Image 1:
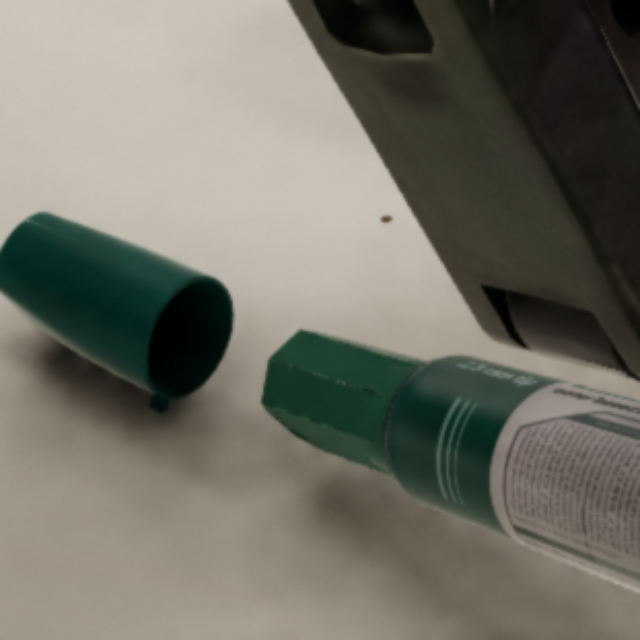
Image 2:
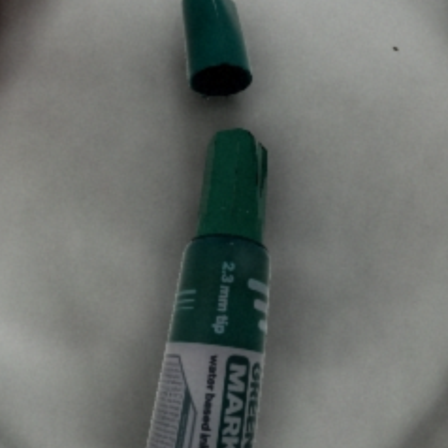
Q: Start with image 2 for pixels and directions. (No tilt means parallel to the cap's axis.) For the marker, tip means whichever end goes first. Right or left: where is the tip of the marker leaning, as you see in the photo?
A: right
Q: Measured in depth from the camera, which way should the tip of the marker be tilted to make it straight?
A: Toward the camera
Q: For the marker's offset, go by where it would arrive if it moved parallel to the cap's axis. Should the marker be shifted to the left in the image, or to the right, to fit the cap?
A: It should be shifted to the left.
